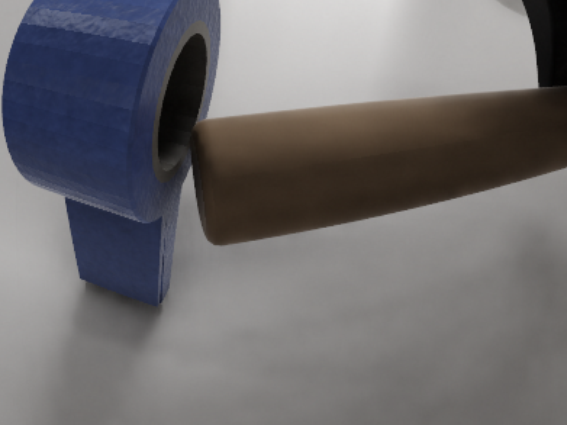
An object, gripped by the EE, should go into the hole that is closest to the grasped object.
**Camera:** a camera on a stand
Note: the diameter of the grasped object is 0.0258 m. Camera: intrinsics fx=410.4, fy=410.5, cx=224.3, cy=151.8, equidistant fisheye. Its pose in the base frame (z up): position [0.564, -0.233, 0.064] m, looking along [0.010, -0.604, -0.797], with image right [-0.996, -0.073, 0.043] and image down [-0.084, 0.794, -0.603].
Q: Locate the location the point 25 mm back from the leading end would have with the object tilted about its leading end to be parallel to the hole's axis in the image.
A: (317, 217)
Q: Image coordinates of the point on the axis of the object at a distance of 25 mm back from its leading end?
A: (313, 168)
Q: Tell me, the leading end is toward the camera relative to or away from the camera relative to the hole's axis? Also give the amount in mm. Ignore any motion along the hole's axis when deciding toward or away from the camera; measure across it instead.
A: 5.7 mm away
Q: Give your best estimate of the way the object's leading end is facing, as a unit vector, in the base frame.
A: [0.96, 0.26, 0.00]
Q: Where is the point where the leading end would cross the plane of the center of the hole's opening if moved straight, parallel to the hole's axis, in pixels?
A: (172, 177)
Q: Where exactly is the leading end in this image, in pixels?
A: (197, 184)
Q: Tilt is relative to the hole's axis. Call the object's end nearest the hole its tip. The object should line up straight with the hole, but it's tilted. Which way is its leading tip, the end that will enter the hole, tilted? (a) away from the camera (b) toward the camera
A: b
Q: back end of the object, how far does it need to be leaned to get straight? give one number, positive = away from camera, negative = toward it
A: -17°
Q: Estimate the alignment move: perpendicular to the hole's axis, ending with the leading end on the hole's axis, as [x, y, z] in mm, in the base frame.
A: [-1.8, -8.5, 13.5]
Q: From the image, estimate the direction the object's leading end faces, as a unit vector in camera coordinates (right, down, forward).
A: [-0.98, 0.13, -0.15]
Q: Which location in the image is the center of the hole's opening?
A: (185, 102)
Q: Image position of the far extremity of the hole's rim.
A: (198, 112)
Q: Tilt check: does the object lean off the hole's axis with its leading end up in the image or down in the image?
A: Down
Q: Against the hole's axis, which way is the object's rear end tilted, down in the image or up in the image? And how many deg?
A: 22° up
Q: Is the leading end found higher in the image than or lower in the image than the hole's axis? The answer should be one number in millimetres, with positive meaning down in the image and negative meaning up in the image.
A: 15.0
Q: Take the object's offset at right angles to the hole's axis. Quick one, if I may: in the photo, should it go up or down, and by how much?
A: Up, 15.0 mm
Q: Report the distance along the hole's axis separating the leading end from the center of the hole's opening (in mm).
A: 5.3
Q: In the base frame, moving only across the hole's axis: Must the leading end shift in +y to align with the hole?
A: No
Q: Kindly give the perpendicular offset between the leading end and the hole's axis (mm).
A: 16.1
